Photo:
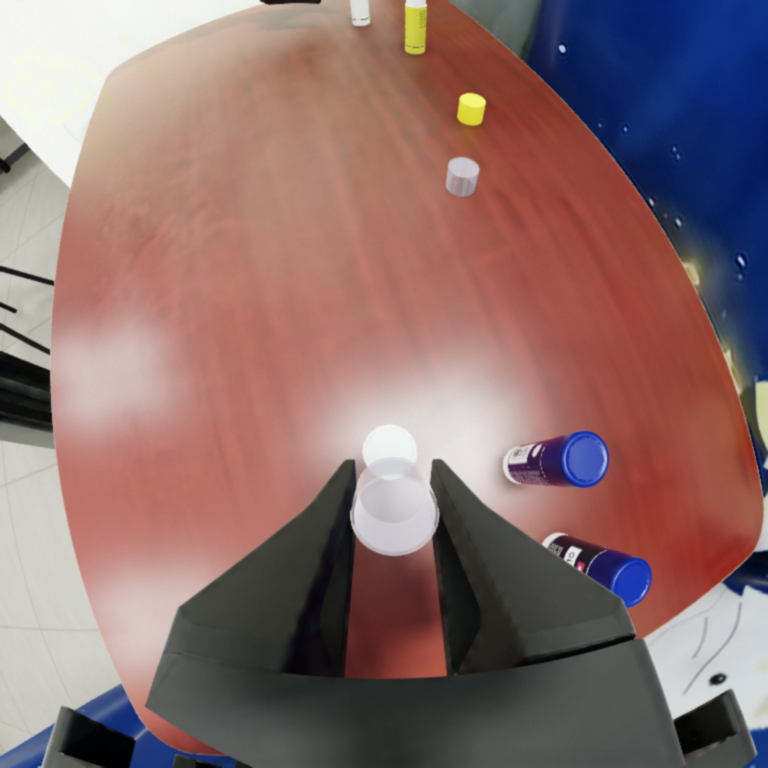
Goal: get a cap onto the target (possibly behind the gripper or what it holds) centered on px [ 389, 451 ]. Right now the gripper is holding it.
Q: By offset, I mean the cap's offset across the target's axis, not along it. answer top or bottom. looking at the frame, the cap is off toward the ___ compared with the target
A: bottom
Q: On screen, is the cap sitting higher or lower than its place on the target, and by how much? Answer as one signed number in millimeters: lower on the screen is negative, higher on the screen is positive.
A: -15.3 mm
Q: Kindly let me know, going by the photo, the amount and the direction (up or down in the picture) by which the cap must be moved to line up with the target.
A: Up, 15.3 mm
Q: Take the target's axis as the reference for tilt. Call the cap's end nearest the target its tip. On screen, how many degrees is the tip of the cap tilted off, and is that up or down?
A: 14°, up
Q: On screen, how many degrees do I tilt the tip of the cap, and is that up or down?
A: 14°, down
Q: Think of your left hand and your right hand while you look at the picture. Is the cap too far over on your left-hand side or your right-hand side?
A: It's too far over on the right-hand side.
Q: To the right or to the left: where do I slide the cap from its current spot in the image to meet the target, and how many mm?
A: To the left, 1.6 mm
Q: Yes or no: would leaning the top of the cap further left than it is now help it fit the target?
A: yes
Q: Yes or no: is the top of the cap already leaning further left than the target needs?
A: no
